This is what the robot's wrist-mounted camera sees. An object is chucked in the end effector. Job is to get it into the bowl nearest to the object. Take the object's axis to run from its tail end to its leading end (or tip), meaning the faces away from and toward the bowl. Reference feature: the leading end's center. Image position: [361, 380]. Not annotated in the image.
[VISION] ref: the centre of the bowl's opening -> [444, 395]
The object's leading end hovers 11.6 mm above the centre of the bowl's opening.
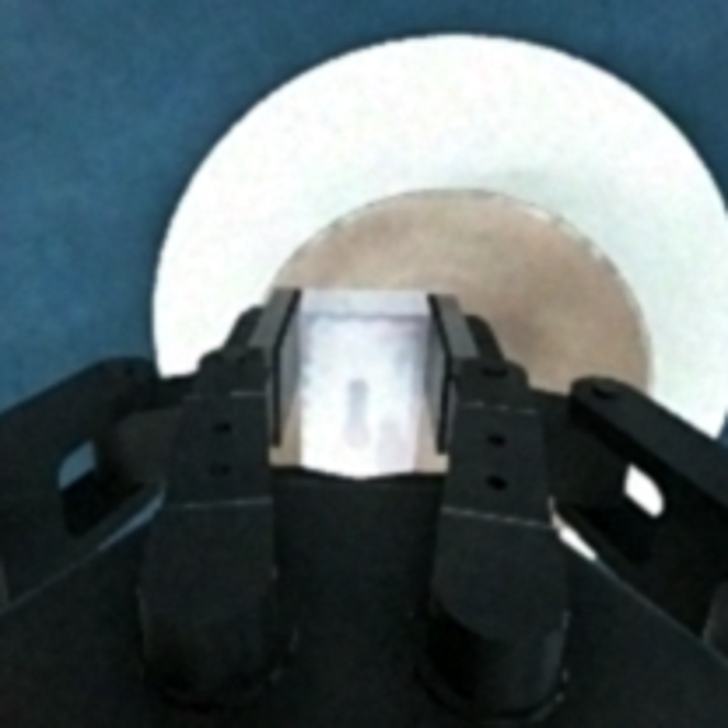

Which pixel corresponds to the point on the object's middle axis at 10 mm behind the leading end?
[359, 405]
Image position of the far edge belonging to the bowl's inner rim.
[456, 566]
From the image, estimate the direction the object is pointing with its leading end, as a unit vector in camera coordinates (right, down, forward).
[0.04, -0.46, 0.89]
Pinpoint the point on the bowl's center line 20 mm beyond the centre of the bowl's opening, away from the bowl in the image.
[452, 428]
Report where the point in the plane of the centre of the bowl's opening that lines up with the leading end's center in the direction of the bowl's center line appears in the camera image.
[362, 364]
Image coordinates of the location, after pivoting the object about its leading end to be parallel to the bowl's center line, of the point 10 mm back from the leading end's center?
[359, 396]
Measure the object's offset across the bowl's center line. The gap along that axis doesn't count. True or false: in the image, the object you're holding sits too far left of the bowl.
True
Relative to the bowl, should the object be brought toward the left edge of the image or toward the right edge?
It should be brought toward the right edge.
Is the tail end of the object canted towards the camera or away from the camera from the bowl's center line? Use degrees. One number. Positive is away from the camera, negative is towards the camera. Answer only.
14.0
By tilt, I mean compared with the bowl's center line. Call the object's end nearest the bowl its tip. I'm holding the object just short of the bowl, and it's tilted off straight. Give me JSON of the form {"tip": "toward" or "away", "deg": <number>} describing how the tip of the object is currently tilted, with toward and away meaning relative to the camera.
{"tip": "toward", "deg": 14.0}
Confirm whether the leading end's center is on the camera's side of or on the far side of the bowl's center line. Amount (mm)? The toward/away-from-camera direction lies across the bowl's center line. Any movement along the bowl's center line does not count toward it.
Camera's side, 11.4 mm
